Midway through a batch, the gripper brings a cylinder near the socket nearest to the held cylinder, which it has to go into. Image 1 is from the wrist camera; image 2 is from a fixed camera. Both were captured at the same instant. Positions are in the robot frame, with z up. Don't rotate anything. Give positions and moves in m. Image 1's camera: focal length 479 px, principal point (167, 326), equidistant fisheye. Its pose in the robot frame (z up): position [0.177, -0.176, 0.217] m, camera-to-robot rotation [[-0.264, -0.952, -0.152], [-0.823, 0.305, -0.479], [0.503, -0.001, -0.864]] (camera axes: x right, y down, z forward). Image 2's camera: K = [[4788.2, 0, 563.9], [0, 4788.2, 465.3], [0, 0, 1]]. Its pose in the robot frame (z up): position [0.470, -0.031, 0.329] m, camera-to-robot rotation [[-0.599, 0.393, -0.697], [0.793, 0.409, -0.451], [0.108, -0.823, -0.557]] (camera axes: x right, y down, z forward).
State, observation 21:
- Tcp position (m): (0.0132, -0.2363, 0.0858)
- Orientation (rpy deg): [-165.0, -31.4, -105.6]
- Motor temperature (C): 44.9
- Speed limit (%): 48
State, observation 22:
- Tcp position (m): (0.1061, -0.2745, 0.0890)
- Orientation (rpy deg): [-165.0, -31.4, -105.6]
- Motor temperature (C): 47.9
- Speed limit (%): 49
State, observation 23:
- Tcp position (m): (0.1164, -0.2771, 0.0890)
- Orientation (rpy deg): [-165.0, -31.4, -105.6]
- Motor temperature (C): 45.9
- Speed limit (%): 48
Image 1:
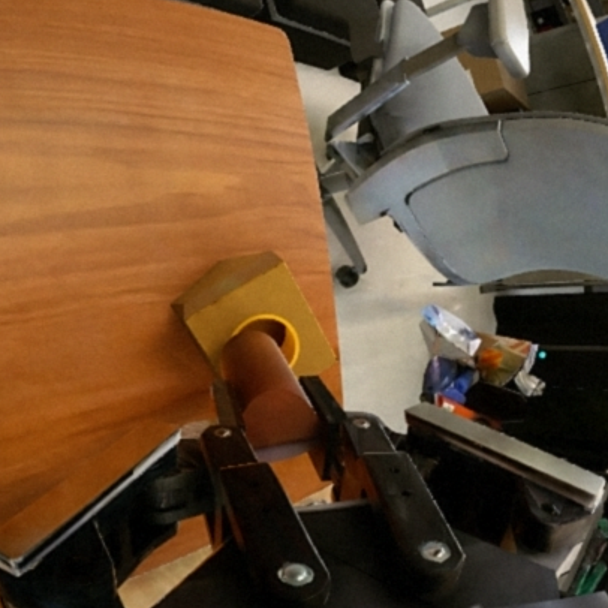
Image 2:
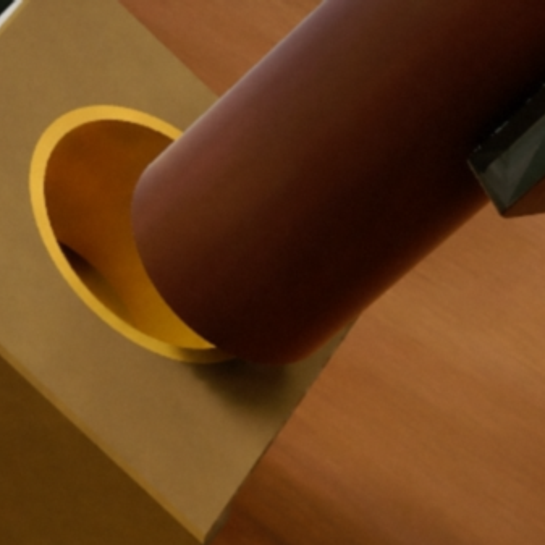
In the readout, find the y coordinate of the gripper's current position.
-0.2771 m
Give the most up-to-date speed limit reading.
48%
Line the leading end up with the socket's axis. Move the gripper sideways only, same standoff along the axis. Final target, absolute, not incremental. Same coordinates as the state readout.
(0.1169, -0.2833, 0.0935)
